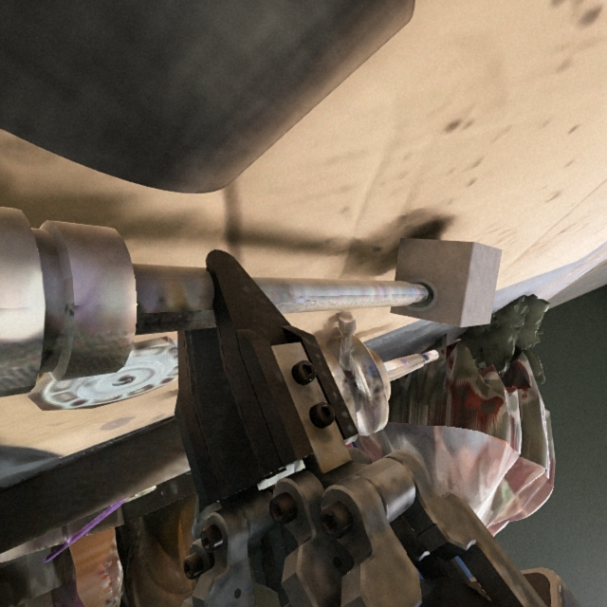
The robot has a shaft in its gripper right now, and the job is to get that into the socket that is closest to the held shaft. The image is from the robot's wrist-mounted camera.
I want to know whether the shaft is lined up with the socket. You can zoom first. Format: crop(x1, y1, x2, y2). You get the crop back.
crop(340, 220, 460, 340)
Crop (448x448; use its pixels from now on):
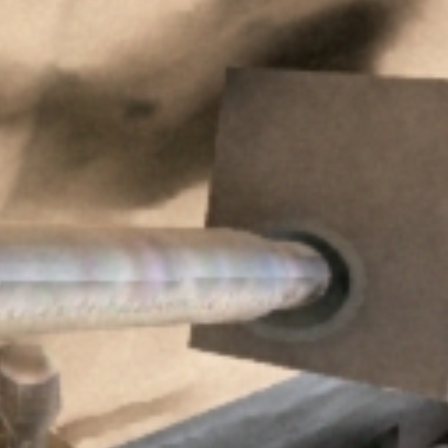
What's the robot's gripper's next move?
Move the shaft 0.8 mm toward the bottom of the picture and 1.7 mm to the far side. Then guide it straight in.
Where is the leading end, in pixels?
[287, 274]
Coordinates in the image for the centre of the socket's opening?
[288, 279]
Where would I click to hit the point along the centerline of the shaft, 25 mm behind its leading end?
[195, 276]
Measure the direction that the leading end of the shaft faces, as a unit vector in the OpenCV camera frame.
[0.68, -0.03, 0.74]
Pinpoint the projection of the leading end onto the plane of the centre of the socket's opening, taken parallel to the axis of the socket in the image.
[299, 274]
